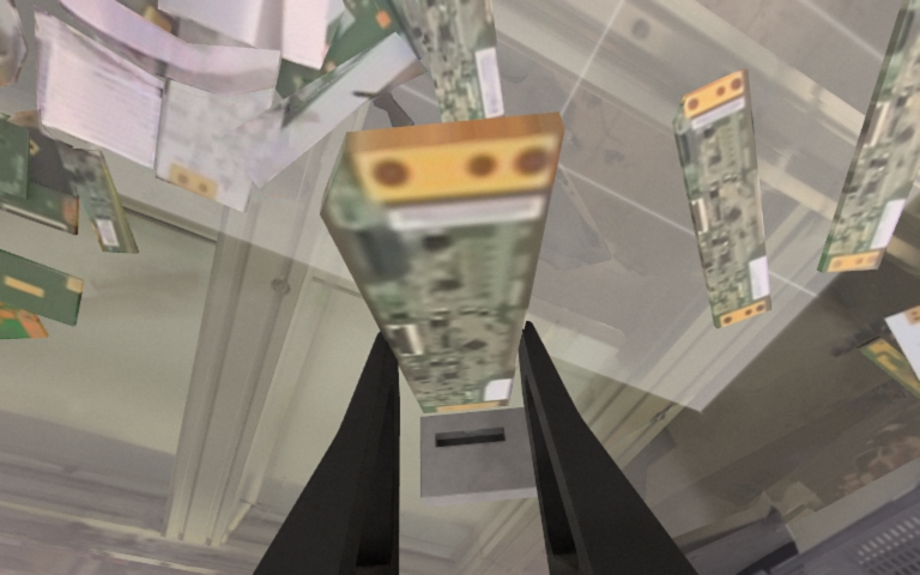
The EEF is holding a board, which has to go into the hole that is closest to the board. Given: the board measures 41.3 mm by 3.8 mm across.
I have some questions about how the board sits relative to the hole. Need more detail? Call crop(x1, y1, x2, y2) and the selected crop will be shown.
crop(200, 95, 680, 575)
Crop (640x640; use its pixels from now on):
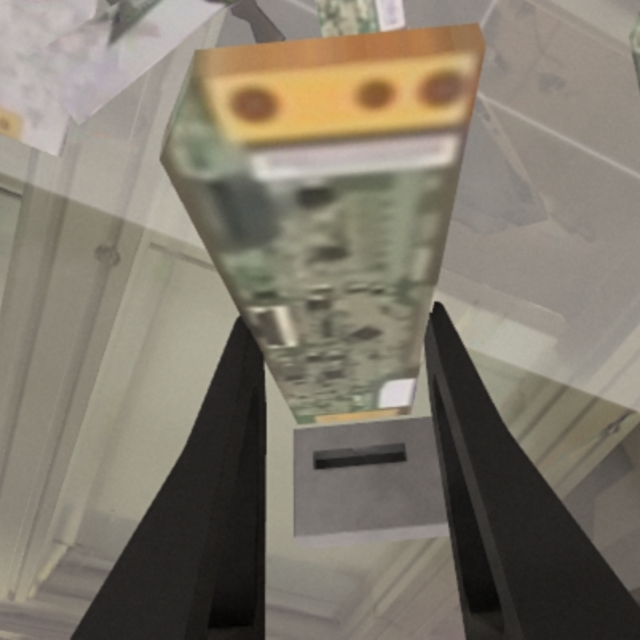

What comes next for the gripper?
Tilt the board's rear end 7.8 deg to the far side, pivoting on its leading end. Shift the board 10.8 mm to the far side. Then slide it straight in.

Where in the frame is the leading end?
(353, 414)

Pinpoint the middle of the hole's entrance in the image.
(359, 456)

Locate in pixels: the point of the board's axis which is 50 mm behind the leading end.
(347, 372)

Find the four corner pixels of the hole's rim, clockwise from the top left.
(312, 451), (404, 442), (407, 461), (313, 470)

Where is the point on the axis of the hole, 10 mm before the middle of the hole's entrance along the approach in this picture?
(358, 449)

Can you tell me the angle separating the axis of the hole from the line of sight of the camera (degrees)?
17.4 deg

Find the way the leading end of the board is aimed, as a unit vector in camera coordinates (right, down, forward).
[0.05, 0.50, 0.86]

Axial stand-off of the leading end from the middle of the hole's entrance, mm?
82.1 mm

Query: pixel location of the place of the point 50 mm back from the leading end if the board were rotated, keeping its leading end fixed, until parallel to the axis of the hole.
(344, 349)

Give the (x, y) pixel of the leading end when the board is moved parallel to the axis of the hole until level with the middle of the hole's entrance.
(363, 478)

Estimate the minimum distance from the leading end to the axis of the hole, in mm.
10.8 mm
